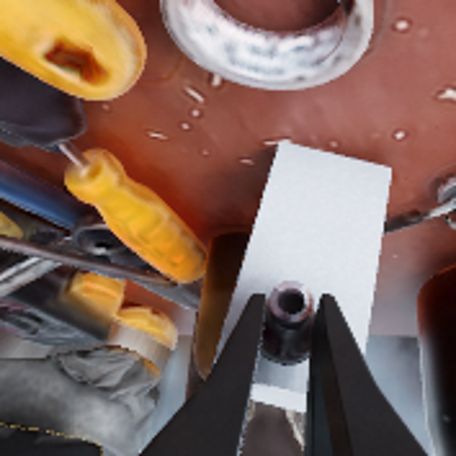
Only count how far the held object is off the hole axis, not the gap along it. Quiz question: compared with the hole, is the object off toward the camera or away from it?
Toward it

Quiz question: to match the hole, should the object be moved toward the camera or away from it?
Away from it

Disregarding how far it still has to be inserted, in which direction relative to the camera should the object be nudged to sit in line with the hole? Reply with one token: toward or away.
away
